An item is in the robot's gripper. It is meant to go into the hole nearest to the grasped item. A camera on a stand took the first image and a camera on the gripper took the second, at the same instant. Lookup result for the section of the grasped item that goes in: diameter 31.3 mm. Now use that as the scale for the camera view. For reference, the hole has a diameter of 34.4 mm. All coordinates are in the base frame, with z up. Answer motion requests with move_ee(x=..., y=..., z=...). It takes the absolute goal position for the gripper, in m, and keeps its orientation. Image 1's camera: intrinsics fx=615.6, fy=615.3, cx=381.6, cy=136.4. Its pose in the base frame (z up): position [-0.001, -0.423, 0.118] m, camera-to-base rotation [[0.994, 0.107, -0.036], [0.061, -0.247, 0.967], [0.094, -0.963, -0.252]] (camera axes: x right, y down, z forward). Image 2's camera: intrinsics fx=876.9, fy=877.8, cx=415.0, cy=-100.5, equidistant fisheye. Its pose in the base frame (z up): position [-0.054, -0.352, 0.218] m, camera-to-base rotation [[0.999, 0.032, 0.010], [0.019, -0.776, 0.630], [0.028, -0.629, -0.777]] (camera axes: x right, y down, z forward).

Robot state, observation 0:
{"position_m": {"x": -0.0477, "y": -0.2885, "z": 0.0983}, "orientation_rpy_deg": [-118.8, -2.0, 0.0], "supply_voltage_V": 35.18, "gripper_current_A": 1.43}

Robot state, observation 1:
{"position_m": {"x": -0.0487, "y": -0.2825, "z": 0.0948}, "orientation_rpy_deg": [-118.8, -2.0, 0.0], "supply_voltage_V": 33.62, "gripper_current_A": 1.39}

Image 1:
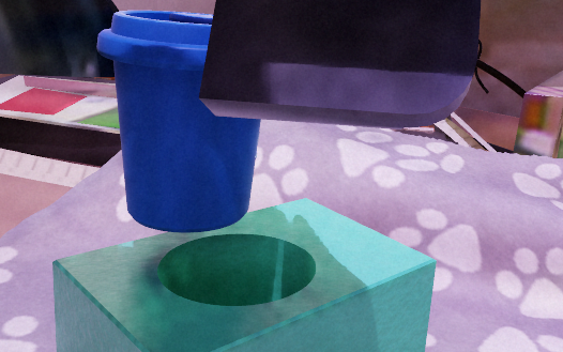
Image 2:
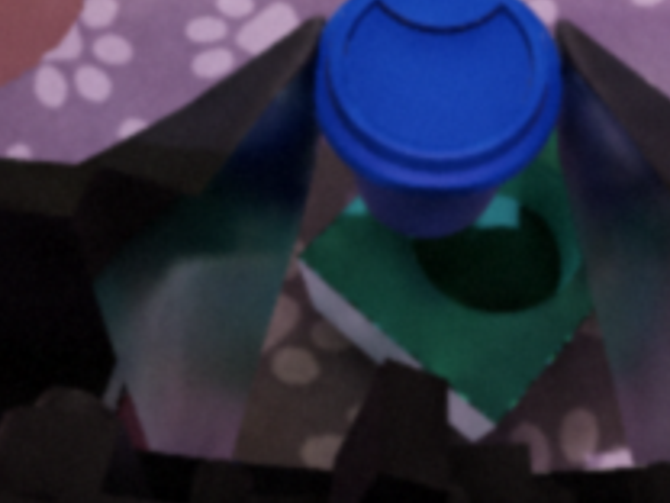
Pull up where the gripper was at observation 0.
{"x": -0.0477, "y": -0.2885, "z": 0.0983}
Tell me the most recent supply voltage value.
33.62 V
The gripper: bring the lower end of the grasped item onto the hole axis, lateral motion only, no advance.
move_ee(x=-0.0343, y=-0.2908, z=0.0948)
